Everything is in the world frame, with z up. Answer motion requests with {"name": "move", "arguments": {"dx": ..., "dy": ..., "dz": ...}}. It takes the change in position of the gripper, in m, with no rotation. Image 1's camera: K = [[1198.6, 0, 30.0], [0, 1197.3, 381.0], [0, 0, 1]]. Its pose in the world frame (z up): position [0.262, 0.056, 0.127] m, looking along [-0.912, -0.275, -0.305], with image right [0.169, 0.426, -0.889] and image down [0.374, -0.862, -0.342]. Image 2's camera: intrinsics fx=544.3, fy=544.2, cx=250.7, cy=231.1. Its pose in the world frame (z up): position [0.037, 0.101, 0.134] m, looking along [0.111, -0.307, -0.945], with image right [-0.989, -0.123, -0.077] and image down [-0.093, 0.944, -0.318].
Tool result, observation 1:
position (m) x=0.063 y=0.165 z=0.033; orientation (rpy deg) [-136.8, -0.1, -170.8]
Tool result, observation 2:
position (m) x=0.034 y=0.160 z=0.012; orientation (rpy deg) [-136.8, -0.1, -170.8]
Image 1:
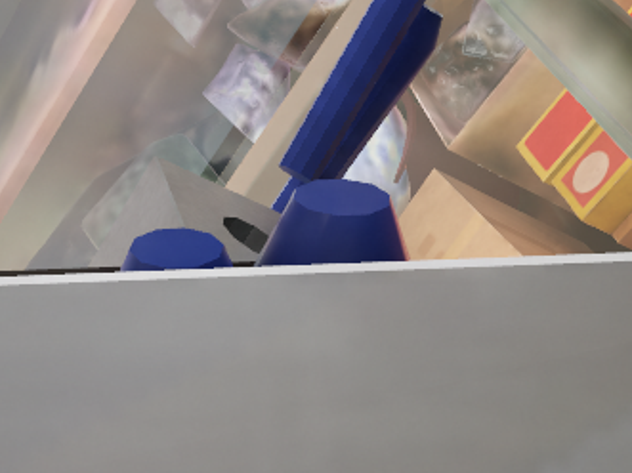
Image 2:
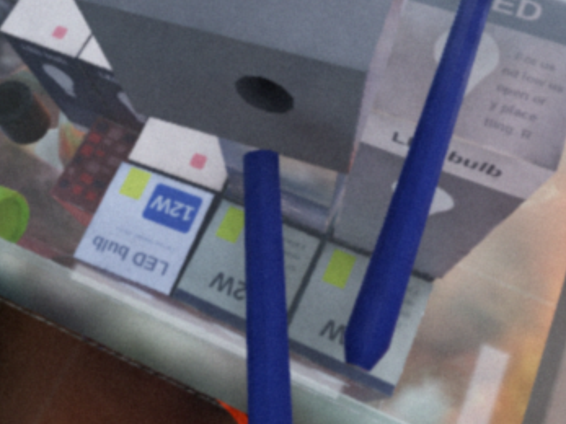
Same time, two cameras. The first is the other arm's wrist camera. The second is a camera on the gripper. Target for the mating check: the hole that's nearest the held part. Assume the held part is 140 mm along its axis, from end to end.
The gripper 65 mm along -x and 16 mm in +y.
{"name": "move", "arguments": {"dx": -0.065, "dy": 0.016, "dz": 0.000}}
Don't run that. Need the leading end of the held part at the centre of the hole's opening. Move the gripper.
{"name": "move", "arguments": {"dx": 0.001, "dy": -0.014, "dz": 0.002}}
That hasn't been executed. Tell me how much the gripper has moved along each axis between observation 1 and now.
x=-0.029 y=-0.005 z=-0.021
